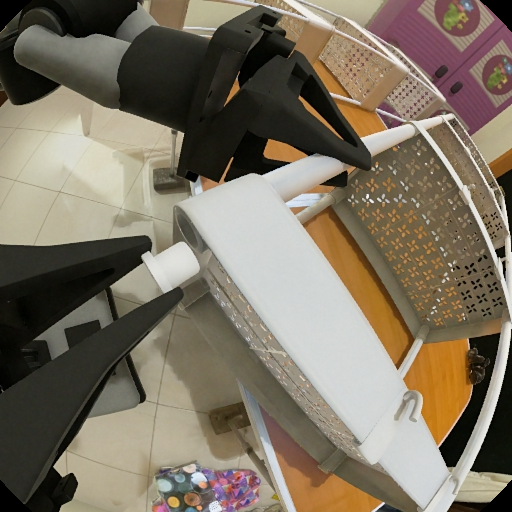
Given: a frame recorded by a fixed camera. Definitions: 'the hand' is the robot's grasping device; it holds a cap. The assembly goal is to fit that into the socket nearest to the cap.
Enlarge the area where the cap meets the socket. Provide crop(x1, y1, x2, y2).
crop(80, 190, 220, 330)
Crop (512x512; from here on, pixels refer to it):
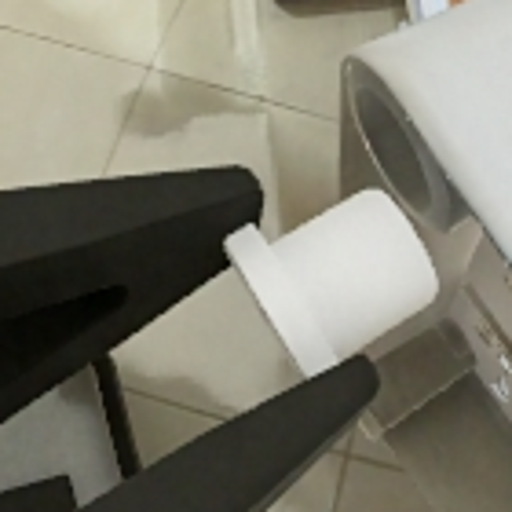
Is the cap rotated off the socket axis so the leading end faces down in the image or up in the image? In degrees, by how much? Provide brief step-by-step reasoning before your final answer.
Leading end at (405, 241)
10 mm back along its center line: (320, 293)
If it were straight, that would be at (320, 293)
The difference has a component of 0.0 px down in the image
At about 10.33 px/mm, that's 0.0 / 10.33 = 0.0 mm
Its rear end leans asin(0.0 / 10) = 0° that way
Final answer: 0°
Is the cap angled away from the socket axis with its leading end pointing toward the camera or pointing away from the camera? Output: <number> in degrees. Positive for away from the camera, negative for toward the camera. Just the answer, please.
-1
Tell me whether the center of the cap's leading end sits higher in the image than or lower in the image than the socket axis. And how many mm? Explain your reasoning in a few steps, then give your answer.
Leading end at (405, 241), socket at (393, 151)
Gap along the axis ≈ 2.6 mm
Pushed straight in, it lands at (427, 228)
Its miss has a component of 83.8 px down in the image
Scale that way ≈ 10.15 px/mm
Offset = 83.8 / 10.15 = 8.3 mm
Final answer: Lower, 8.3 mm
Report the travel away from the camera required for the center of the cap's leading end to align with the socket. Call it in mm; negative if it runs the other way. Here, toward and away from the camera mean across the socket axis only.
-3.3
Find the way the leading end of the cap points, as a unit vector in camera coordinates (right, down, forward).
[0.75, -0.50, 0.42]
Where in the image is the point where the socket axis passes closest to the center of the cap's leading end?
(370, 163)
